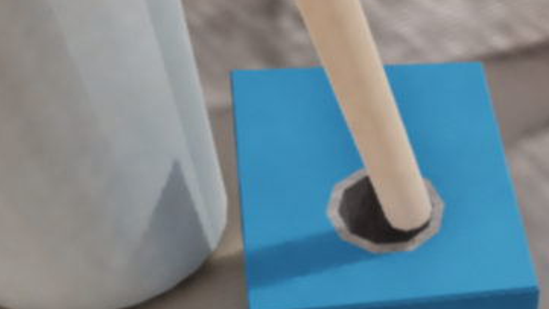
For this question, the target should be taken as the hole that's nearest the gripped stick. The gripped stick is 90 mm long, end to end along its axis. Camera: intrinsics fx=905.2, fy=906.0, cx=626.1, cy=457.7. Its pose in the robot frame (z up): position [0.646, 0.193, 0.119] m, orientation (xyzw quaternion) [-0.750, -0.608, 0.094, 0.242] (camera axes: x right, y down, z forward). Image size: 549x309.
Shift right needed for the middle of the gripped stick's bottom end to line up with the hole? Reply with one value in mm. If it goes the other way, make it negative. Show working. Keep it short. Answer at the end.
Lower end at (410, 215), hole at (386, 208)
Gap along the axis ≈ 1.7 mm
Pushed straight in, it lands at (411, 227)
Its miss has a component of 23.4 px right
Scale that way ≈ 9.54 px/mm
Offset = 23.4 / 9.54 = 2.5 mm
So: -2.5
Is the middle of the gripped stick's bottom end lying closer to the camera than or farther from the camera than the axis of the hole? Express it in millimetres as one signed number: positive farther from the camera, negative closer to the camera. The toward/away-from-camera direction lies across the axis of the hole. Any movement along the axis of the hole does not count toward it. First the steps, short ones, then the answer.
Lower end at (410, 215), hole at (386, 208)
Gap along the axis ≈ 1.7 mm
Pushed straight in, it lands at (411, 227)
Its miss has a component of 19.6 px closer to the camera
Scale that way ≈ 7.04 px/mm
Offset = 19.6 / 7.04 = 2.8 mm
So: -2.8
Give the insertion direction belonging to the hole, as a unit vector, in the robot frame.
[0.00, 0.00, -1.00]
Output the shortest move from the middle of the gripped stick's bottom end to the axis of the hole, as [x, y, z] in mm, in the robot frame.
[-2.9, -2.3, 0.0]
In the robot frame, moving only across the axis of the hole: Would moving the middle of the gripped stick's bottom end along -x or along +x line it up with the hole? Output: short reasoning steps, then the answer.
Move right ≈ -2.5 mm, along [0.06, 1.00, 0.00]
Move farther from the camera ≈ 2.8 mm, along [-1.00, 0.06, 0.00]
x: -2.5 × 0.06 + 2.8 × -1.0 = -2.9 mm
So: -x
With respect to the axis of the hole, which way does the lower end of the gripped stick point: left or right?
Right
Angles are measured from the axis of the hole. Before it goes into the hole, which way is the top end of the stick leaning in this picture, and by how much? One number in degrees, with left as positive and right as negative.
13°
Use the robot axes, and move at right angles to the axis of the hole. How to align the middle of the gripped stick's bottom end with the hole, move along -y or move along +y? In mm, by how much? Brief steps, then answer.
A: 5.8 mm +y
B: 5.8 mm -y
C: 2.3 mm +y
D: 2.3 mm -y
Move right ≈ -2.5 mm, along [0.06, 1.00, 0.00]
Move farther from the camera ≈ 2.8 mm, along [-1.00, 0.06, 0.00]
y: -2.5 × 1.0 + 2.8 × 0.06 = -2.3 mm
So: D
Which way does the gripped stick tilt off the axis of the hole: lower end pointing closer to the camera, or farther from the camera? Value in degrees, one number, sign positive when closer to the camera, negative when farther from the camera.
4
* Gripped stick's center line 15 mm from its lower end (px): (364, 95)
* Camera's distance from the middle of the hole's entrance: 10.5 cm
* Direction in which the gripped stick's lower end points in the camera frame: [0.07, 0.50, 0.86]
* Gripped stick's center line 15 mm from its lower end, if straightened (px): (401, 99)
